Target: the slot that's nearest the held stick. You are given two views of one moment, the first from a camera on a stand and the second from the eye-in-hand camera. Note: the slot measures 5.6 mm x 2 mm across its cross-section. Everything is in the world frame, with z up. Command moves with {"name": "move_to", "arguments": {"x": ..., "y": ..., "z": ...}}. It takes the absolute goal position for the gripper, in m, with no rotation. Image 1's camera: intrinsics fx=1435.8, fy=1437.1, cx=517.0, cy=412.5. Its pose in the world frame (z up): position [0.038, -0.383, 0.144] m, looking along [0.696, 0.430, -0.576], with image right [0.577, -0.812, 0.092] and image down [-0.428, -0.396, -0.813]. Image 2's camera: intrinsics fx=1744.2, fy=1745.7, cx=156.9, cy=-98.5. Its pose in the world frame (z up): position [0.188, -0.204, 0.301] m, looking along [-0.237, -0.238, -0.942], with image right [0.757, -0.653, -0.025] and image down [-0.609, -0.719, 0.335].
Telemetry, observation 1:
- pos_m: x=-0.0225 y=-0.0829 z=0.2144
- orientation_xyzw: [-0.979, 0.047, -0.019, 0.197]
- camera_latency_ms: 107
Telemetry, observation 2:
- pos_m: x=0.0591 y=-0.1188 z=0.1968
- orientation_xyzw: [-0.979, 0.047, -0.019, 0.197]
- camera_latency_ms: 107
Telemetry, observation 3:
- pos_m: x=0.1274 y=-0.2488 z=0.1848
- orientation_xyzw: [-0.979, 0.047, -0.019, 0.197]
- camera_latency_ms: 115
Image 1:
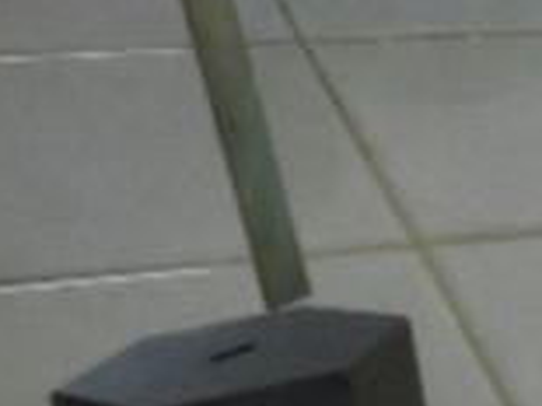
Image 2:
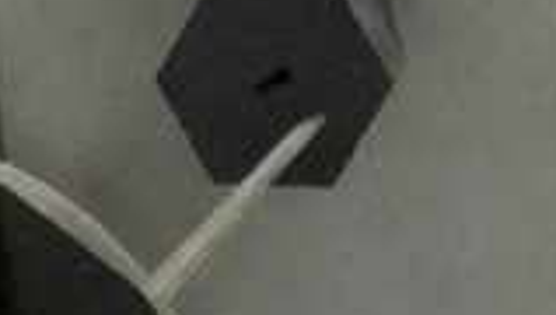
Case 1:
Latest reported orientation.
[-0.979, 0.047, -0.019, 0.197]
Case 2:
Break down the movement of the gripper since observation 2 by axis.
x=0.0683 y=-0.1300 z=-0.0120
